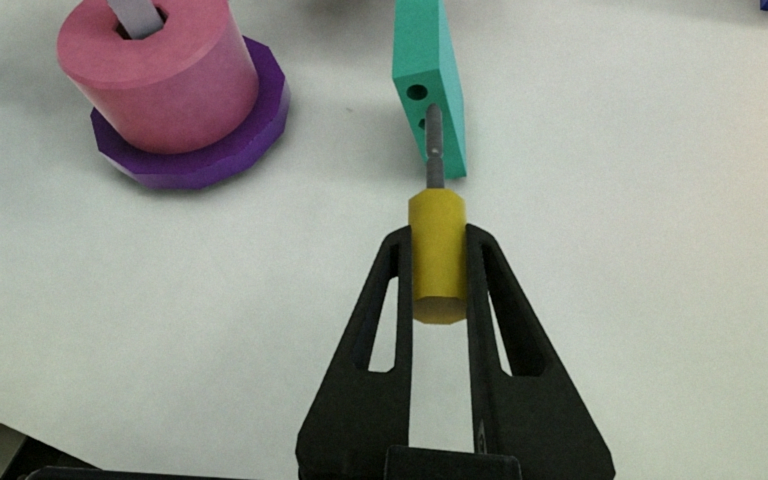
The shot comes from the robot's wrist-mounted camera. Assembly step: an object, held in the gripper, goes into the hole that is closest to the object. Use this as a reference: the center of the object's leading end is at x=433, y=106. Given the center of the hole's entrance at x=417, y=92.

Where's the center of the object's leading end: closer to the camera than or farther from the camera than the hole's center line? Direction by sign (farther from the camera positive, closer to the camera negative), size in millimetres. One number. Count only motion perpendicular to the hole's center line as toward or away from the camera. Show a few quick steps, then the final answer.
Leading end at x=433, y=106, hole at x=417, y=92
Gap along the axis ≈ 7.2 mm
Pushed straight in, it lands at x=433, y=91
Its miss has a component of 0.4 px closer to the camera
Scale that way ≈ 1.99 px/mm
Offset = 0.4 / 1.99 = 0.2 mm
So: -0.2
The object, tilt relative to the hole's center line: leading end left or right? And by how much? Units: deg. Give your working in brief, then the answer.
Leading end at x=433, y=106
50 mm back along its center line: x=436, y=212
If it were straight, that would be at x=433, y=224
The difference has a component of 1.9 px right
At about 3.23 px/mm, that's 1.9 / 3.23 = 0.6 mm
Its tail end leans asin(0.6 / 50) = 1° that way, so its leading end points left
So: 1° left
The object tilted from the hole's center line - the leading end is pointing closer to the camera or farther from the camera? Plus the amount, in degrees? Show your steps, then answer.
If it were straight, the object would be seen about 46° from end-on
It's seen about 38° from end-on
Its tail end leans 46 - 38 = 8° closer to the camera, so its leading end points farther from the camera
So: 8° farther
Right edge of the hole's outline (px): x=427, y=92
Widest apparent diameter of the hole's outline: 21 px
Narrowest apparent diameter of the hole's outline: 16 px
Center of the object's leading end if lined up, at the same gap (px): x=416, y=107
